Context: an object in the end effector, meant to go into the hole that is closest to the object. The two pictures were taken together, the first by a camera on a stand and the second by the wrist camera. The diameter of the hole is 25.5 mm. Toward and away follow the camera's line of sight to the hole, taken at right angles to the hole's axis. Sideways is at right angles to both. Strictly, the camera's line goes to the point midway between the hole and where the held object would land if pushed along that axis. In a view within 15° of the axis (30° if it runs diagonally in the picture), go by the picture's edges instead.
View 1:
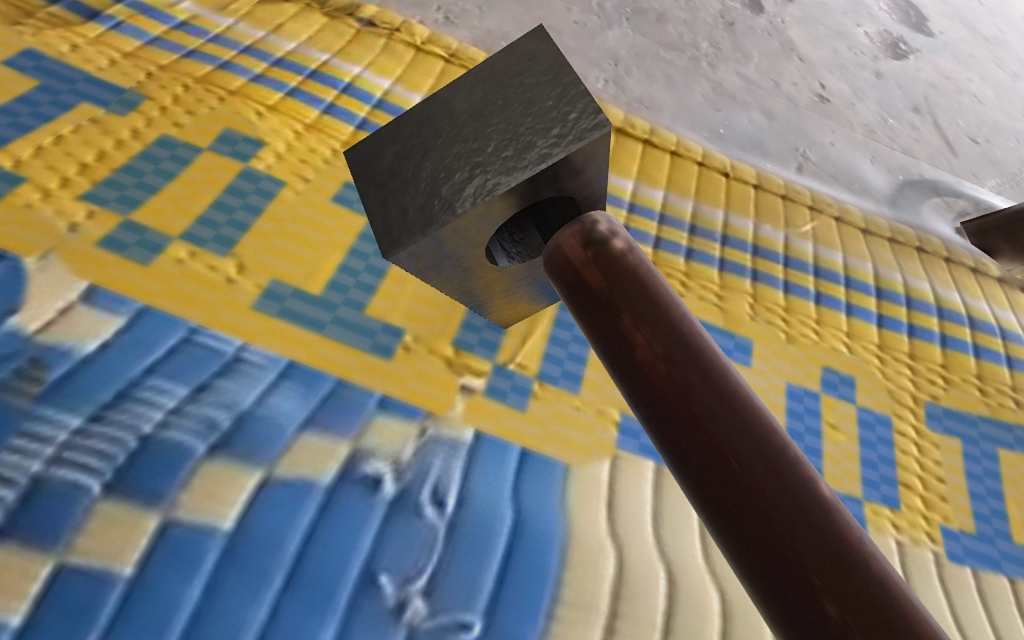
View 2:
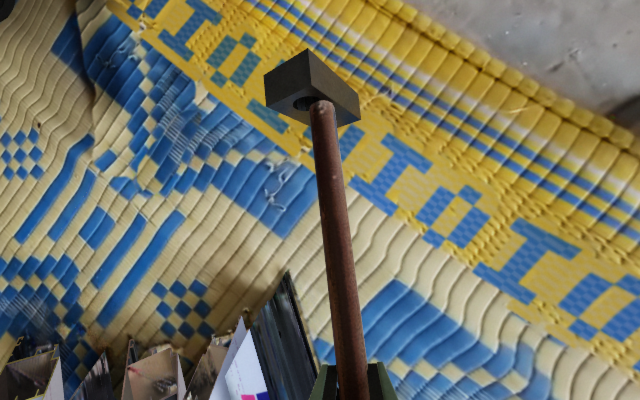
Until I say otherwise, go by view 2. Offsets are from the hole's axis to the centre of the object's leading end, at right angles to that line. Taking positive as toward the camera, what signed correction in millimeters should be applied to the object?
+1 mm
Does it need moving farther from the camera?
No.
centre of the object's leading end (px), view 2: (321, 107)
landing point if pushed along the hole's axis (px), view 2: (321, 103)
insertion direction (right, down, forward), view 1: [-0.42, -0.87, 0.27]
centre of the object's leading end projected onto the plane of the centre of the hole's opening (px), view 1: (569, 230)
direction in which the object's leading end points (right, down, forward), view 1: [-0.45, -0.82, 0.35]
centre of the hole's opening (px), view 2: (307, 104)
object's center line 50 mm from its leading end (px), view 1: (704, 423)
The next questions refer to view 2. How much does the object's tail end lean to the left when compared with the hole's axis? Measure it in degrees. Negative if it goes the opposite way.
-1
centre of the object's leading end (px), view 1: (575, 241)
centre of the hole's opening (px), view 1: (534, 235)
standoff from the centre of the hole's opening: 4 mm
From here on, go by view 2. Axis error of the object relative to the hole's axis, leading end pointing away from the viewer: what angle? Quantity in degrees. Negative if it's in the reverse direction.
6
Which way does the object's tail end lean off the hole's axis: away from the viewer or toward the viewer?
toward
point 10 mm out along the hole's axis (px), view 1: (552, 269)
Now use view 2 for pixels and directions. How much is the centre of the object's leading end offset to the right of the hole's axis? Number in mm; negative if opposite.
11
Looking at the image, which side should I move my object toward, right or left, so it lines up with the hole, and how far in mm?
Left, 11 mm
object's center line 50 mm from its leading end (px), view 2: (327, 163)
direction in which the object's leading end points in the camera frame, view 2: [-0.11, -0.98, 0.18]
